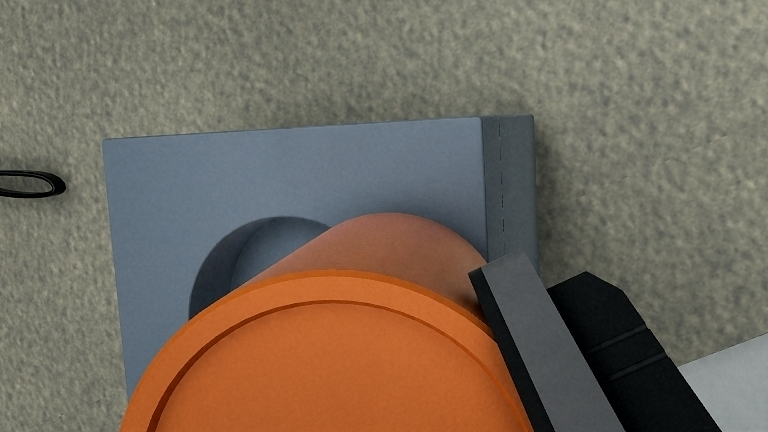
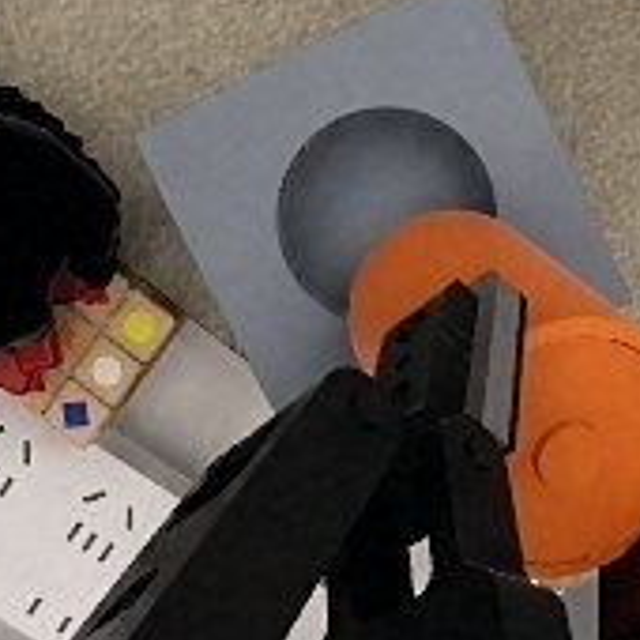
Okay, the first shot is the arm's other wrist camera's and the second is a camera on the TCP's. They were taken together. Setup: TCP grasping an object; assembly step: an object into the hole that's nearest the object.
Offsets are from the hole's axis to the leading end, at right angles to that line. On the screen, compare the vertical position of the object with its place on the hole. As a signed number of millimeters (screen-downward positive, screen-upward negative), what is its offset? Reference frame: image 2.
+21.9 mm
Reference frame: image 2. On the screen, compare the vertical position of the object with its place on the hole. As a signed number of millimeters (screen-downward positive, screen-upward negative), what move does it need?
-21.9 mm
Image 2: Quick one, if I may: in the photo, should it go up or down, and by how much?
Up, 21.9 mm
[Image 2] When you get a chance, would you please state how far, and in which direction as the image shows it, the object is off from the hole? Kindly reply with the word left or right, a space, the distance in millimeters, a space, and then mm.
right 14.1 mm
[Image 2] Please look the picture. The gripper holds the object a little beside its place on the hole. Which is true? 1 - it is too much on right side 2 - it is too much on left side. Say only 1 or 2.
1
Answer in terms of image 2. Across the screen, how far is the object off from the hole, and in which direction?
14.1 mm to the right
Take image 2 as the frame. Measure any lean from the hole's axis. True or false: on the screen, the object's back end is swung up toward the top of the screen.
False
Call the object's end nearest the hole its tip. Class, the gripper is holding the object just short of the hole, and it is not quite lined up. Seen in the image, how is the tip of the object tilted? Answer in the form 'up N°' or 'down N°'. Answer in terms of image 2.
up 11°
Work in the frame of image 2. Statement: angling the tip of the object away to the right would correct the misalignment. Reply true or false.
true
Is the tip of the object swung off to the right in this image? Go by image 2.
No.
